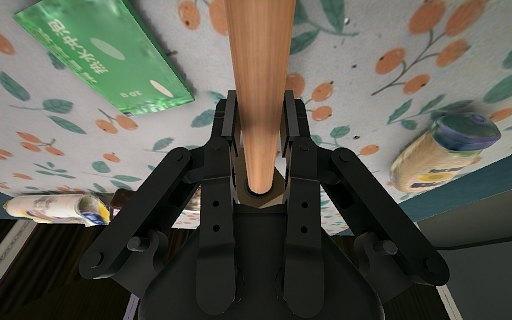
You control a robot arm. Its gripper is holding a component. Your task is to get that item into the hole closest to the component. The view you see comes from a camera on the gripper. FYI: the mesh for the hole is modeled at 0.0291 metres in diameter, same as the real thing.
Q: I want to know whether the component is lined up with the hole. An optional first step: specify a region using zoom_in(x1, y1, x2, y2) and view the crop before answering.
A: zoom_in(200, 110, 300, 210)
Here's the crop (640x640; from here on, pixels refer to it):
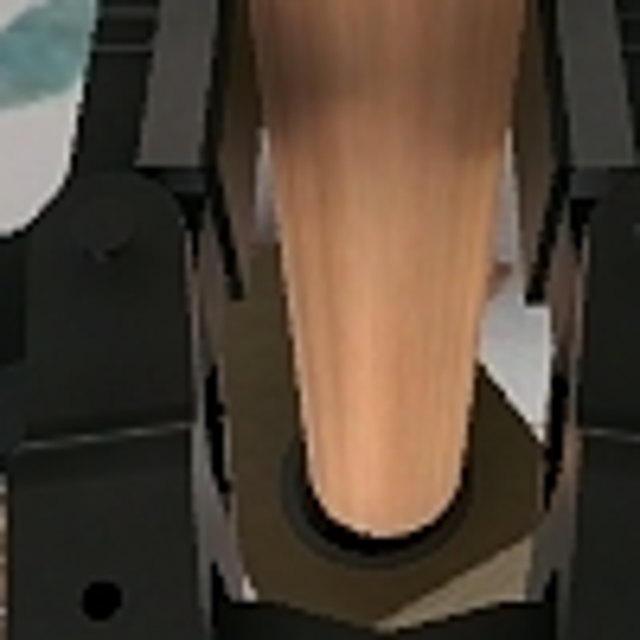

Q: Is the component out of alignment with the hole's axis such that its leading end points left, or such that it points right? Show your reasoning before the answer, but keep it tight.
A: Leading end at (385, 467)
50 mm back along its center line: (384, 310)
If it were straight, that would be at (371, 302)
The difference has a component of 12.1 px right
At about 7.15 px/mm, that's 12.1 / 7.15 = 1.7 mm
Its back end leans asin(1.7 / 50) = 2° that way, so its leading end points left
Final answer: Left

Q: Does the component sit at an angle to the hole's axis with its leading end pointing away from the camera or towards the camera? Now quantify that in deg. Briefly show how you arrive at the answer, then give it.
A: If it were straight, the component would be seen about 27° from end-on
It's seen about 26° from end-on
Its back end leans 27 - 26 = 1° towards the camera, so its leading end points away from the camera
Final answer: 1° away
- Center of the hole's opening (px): (375, 478)
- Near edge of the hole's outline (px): (382, 555)
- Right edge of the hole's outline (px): (457, 471)
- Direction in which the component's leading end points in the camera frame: [0.02, 0.54, 0.84]
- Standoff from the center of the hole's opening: 4.0 mm
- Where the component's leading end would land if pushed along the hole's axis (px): (385, 477)
